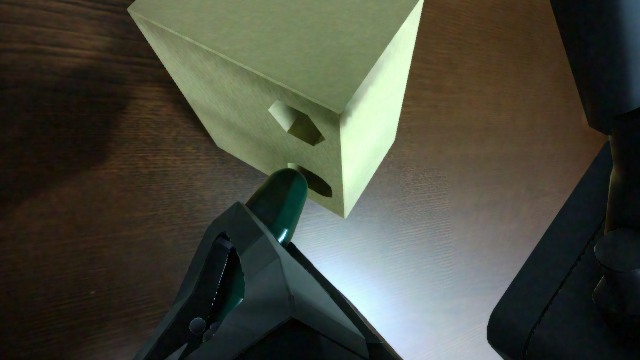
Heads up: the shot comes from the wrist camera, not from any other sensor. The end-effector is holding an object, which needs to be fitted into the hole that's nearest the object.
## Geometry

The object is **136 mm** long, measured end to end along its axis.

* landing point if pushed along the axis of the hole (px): [300, 166]
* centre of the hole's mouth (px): [310, 180]
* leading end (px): [296, 172]
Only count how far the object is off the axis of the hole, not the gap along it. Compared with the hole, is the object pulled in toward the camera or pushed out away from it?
Pulled in
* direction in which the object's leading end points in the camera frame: [0.44, -0.82, 0.37]
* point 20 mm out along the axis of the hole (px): [281, 222]
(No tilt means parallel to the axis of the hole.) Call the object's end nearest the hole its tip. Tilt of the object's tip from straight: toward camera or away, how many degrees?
Away, 5°
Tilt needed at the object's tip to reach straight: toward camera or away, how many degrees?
Toward, 5°
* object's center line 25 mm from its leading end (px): [263, 230]
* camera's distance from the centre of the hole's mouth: 15.3 cm
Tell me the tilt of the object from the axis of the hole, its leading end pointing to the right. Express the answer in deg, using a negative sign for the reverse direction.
-5
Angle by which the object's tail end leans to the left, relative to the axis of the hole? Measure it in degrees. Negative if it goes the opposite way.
-5
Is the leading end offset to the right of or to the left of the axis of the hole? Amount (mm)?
left, 6 mm
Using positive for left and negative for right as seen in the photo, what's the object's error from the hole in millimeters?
+6 mm
